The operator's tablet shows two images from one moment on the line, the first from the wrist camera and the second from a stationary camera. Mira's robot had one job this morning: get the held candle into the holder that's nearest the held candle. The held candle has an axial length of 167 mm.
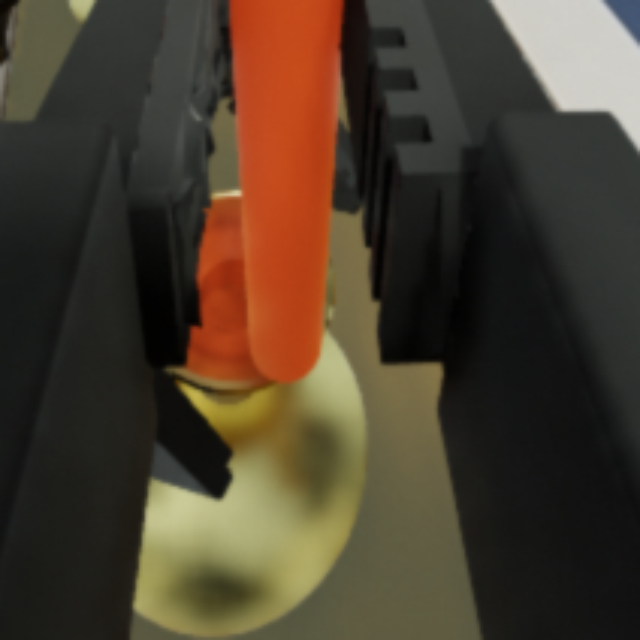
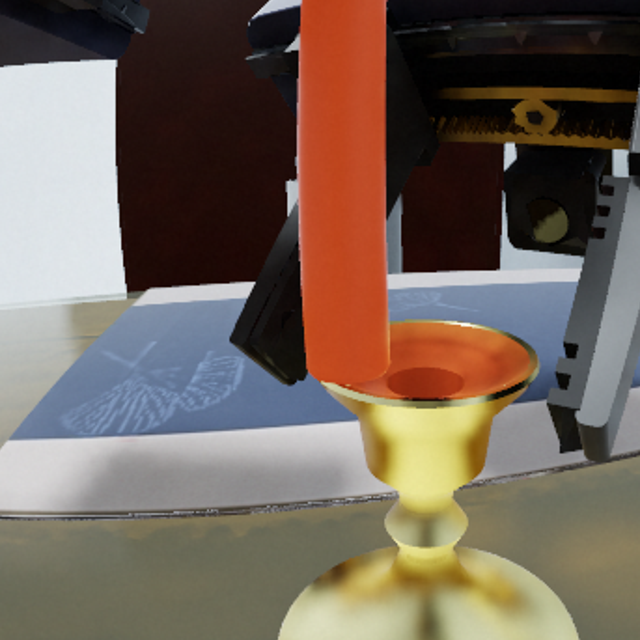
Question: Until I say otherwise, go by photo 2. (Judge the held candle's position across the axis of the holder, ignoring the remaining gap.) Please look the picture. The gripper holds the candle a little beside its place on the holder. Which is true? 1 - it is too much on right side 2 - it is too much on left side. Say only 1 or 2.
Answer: 2
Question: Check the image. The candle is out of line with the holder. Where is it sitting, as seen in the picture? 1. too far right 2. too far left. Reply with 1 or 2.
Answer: 2
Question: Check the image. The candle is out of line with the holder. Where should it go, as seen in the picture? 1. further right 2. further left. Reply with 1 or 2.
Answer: 1
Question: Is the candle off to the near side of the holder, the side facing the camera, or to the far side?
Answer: near
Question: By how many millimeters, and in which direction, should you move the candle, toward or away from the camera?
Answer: 8.3 mm away from the camera
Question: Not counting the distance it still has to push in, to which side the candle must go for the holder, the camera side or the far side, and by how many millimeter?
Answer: To the far side, 8.3 mm.
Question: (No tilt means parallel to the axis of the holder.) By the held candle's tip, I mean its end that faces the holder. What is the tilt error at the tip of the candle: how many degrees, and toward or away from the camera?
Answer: 4° toward the camera
